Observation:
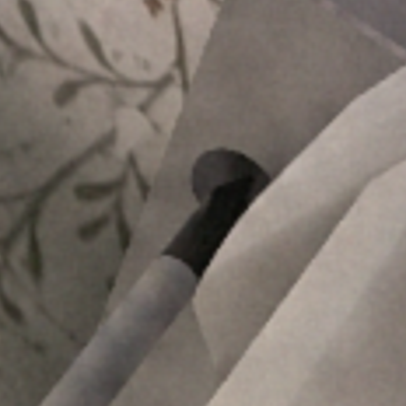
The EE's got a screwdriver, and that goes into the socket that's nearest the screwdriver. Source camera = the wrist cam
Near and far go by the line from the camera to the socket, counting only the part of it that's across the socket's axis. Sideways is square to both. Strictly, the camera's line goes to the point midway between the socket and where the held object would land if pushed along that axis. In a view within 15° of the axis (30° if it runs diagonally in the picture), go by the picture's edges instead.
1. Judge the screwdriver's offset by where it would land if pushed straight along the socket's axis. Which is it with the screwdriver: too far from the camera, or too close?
Too close to the camera, 4.1 mm.
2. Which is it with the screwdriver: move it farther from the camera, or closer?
Move it farther from the camera, 4.1 mm.
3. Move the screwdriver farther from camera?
Yes
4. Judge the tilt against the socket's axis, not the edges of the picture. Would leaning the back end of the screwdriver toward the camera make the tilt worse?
No
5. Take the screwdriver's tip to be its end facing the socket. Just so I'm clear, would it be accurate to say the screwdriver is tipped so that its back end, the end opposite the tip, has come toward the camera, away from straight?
No
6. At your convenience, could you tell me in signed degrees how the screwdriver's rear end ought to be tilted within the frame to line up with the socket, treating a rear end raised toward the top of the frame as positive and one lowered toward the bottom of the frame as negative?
+7°
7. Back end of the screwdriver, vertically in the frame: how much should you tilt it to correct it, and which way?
7°, up
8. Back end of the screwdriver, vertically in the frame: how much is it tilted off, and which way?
7°, down
